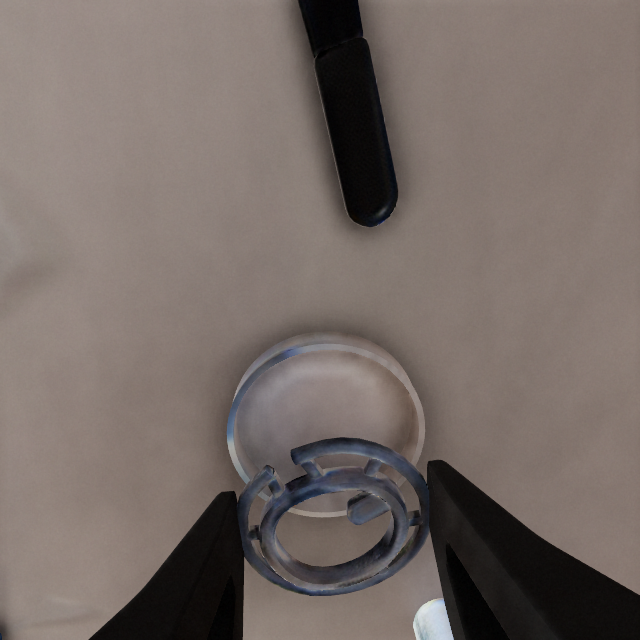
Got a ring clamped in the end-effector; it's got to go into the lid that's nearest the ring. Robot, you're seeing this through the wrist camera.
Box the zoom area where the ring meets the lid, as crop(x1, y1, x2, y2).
crop(170, 230, 550, 610)
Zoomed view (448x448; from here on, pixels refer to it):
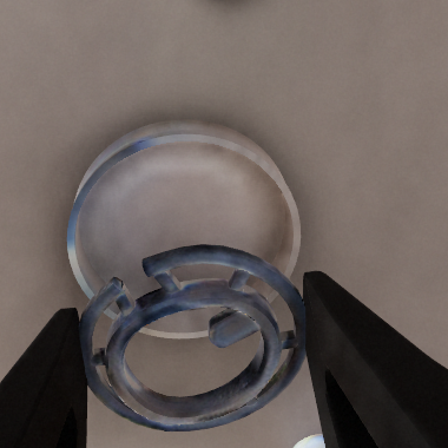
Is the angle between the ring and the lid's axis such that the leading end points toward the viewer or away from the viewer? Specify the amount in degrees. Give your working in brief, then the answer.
If it were straight, the ring would be seen about 39° from end-on
It's seen about 45° from end-on
Its tail end leans 45 - 39 = 6° away from the viewer, so its leading end points toward the viewer
=> 6 deg toward
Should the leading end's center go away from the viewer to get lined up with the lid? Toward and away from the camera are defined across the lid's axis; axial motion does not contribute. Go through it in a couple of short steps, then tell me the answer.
Leading end at [189, 338], lid at [184, 242]
Gap along the axis ≈ 27.0 mm
Pushed straight in, it lands at [181, 250]
Its miss has a component of 8.1 px away from the viewer
Scale that way ≈ 4.27 px/mm
Offset = 8.1 / 4.27 = 1.9 mm
=> No
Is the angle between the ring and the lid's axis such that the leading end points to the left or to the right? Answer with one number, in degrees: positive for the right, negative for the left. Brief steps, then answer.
Leading end at [189, 338]
10 mm back along its center line: [193, 387]
If it were straight, that would be at [192, 382]
The difference has a component of 0.3 px to the right
At about 6.55 px/mm, that's 0.3 / 6.55 = 0.0 mm
Its tail end leans asin(0.0 / 10) = 0° that way
=> 0
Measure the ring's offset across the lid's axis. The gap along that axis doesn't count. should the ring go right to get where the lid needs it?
yes
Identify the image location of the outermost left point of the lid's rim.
[74, 252]
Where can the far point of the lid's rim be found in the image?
[192, 333]
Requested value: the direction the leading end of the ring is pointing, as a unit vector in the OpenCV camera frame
[-0.05, -0.44, 0.90]
